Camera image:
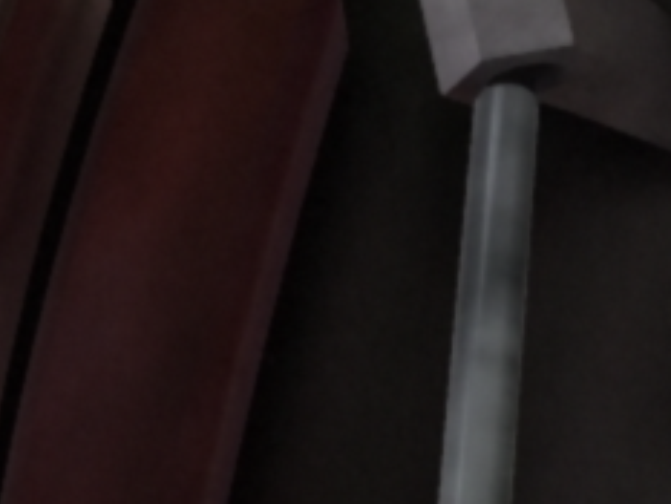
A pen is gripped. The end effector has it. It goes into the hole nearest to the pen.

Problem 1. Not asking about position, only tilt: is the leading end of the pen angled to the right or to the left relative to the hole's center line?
Right

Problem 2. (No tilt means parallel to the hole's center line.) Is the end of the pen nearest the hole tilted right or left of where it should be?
right

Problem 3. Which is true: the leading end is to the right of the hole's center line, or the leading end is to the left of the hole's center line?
Left

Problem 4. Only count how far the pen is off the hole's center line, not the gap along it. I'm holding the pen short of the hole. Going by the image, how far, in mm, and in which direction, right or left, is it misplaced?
2.5 mm, left

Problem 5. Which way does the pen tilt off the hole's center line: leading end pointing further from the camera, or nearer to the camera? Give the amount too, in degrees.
Further, 15 deg

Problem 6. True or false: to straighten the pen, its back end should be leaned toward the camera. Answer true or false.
false

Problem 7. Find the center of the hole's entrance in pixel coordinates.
[528, 80]

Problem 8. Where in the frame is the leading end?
[507, 97]

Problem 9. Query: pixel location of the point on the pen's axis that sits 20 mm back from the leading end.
[493, 266]

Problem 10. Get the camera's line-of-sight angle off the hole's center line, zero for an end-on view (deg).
69 deg

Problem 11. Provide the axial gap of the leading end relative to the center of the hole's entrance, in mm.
1.8 mm

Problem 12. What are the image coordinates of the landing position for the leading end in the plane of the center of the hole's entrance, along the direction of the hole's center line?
[503, 82]

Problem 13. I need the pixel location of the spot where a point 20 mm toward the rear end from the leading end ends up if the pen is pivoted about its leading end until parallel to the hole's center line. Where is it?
[546, 277]

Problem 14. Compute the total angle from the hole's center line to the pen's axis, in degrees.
20 deg
